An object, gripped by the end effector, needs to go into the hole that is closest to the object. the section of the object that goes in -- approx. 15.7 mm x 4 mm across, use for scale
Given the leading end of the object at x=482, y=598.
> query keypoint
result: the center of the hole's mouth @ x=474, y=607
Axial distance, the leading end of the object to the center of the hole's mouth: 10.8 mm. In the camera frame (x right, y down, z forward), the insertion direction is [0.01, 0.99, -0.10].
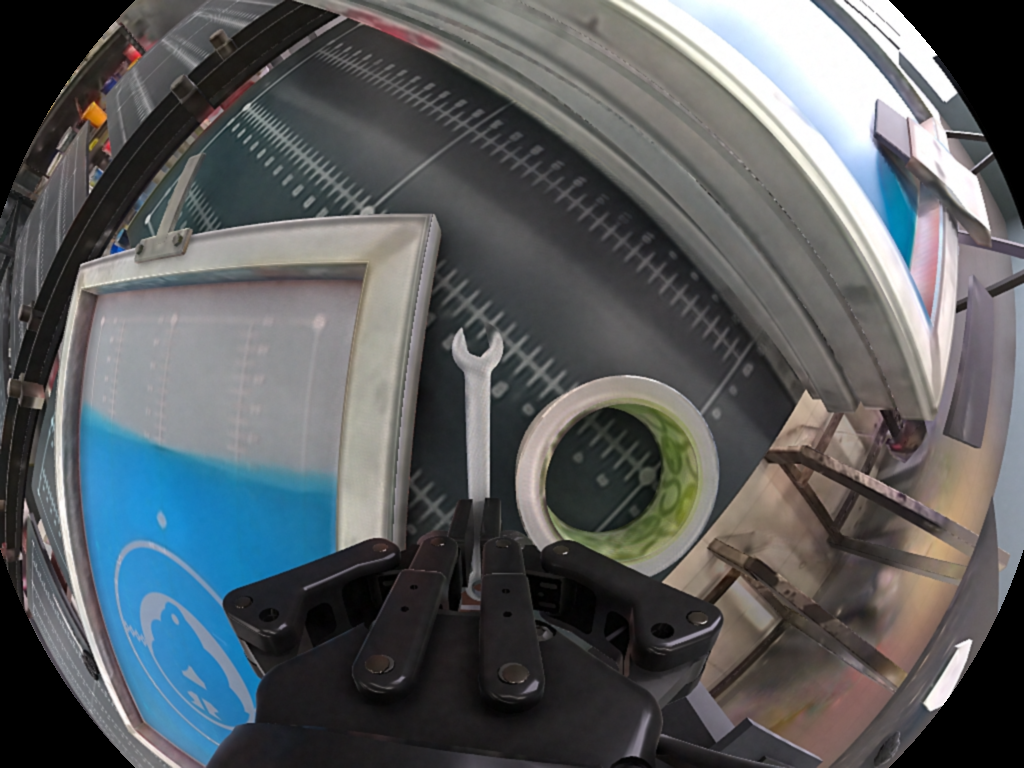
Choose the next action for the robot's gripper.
Swing the object's back end 10° away from the camera, pivoting on its leading end. Roll it 3° clockwise, as seen from its back end. Shift the object 4.2 mm left and 10.6 mm away from the camera. Then guide it straight in.
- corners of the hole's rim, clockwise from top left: x=459, y=604, x=490, y=605, x=489, y=610, x=457, y=609
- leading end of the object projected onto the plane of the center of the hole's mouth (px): x=482, y=616
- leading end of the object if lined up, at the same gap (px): x=473, y=589
